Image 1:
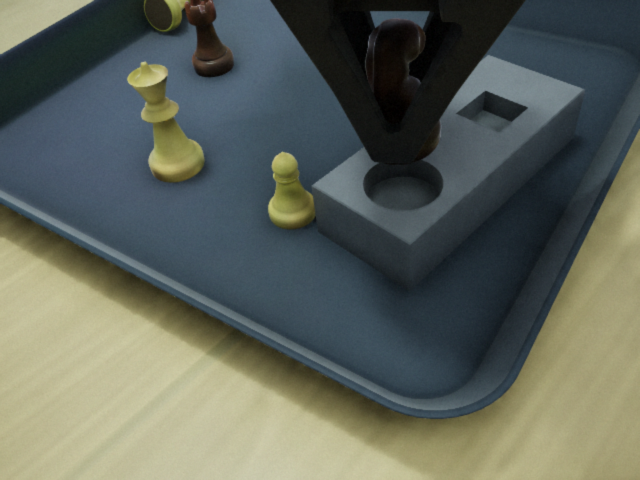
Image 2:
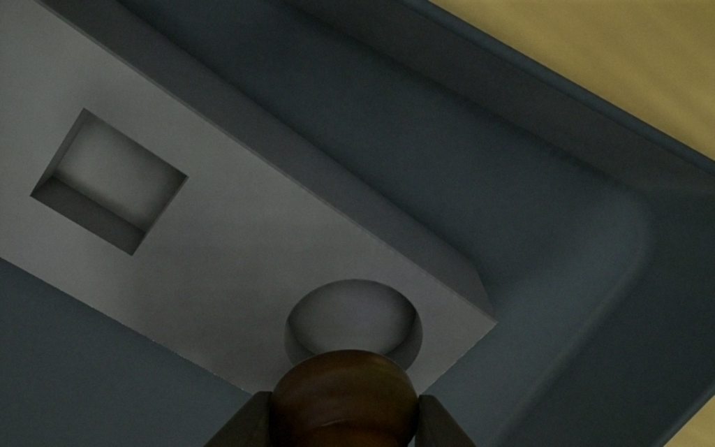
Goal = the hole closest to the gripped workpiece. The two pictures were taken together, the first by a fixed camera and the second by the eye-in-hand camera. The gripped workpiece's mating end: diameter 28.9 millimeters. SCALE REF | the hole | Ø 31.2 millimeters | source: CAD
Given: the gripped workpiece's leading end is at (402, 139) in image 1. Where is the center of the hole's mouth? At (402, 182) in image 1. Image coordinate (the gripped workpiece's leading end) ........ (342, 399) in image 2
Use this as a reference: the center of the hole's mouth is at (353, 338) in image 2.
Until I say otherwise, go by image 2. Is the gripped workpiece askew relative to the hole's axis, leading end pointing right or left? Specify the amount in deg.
4° left

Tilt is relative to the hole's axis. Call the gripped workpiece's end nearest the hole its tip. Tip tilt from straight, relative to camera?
7° toward the camera.

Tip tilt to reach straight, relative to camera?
7° away from the camera.

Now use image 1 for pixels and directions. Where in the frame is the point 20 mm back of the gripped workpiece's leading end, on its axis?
(396, 96)

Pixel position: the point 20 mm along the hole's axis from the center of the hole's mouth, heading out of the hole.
(402, 141)

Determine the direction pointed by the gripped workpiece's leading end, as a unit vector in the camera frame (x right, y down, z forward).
[0.22, 0.62, 0.75]

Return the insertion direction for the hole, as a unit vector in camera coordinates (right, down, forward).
[0.10, 0.68, 0.72]

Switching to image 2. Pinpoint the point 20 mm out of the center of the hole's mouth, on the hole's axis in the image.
(357, 402)

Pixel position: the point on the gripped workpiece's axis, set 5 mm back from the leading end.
(344, 420)

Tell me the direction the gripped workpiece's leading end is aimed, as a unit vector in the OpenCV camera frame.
[-0.12, -0.55, 0.83]

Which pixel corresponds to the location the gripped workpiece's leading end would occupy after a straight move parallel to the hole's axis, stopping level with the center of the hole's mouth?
(340, 338)

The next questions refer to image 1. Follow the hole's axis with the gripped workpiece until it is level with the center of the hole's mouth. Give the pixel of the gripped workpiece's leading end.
(402, 177)
